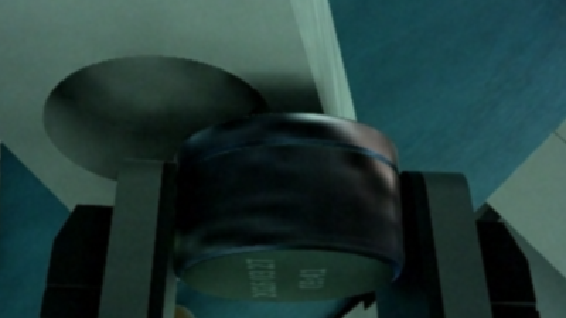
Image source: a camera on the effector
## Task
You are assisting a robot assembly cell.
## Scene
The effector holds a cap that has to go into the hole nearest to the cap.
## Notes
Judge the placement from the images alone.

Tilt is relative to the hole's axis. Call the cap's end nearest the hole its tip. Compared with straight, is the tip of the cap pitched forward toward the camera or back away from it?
The tip is pitched forward toward the camera.
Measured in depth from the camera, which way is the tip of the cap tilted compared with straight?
Toward the camera
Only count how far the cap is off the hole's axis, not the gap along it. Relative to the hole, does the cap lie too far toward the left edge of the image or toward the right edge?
It lies too far toward the right edge.
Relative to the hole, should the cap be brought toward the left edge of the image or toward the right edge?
It should be brought toward the left edge.
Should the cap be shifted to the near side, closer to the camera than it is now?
Yes
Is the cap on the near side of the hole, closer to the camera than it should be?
No
